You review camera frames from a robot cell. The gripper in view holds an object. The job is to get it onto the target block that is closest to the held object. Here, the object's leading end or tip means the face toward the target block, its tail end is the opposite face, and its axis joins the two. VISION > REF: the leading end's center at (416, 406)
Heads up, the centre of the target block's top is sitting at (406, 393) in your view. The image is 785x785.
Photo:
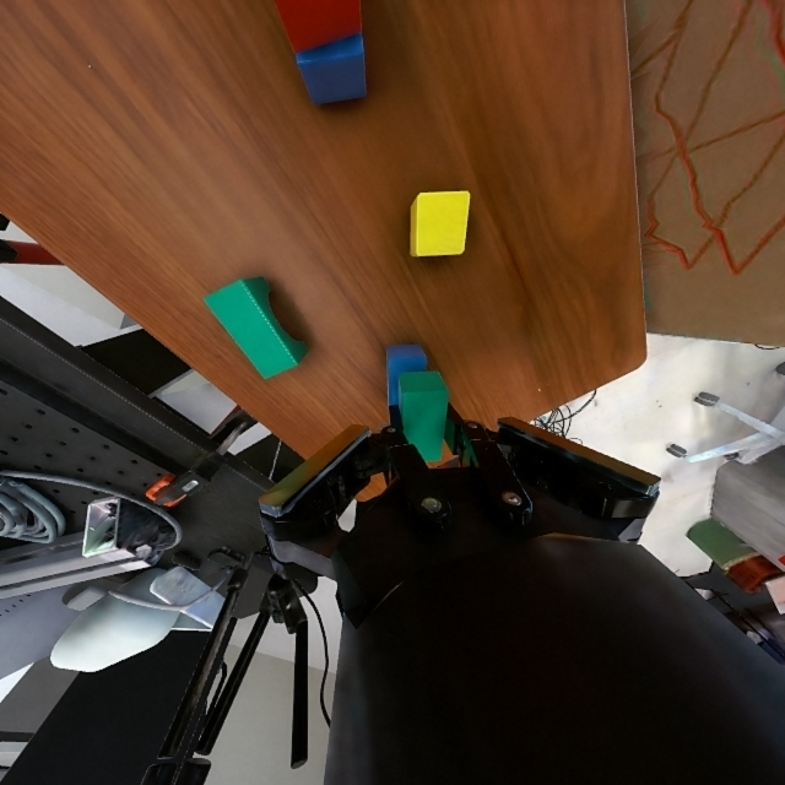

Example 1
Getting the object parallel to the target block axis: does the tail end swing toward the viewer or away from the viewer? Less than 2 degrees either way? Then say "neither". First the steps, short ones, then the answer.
If it were straight, the object would be seen about 35° from end-on
It's seen about 35° from end-on
Its tail end leans 35 - 35 = 0°
So: neither

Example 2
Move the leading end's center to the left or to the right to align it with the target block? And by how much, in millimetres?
left, 5.1 mm

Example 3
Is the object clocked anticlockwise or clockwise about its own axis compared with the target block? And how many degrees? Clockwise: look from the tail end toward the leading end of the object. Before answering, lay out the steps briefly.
Across its leading end, its midline runs from (398, 407) to (435, 405)
Matched to the target block, that would run from (398, 407) to (435, 405)
So it's rolled about 0°
So: 0 degrees

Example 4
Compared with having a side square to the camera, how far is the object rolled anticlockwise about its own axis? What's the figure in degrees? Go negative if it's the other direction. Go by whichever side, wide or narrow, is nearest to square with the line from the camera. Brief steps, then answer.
Across its leading end, its midline runs from (398, 407) to (435, 405)
Square to the camera, that would run from (398, 411) to (435, 401)
So it's rolled about 14° clockwise
So: -14

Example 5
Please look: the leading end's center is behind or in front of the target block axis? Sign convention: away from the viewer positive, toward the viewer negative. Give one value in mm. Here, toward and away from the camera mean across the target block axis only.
7.9

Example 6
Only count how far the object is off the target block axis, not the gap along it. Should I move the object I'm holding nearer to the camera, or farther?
I should move it nearer.
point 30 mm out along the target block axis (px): (411, 415)
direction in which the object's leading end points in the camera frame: [-0.05, -0.51, 0.86]
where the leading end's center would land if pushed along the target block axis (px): (415, 399)
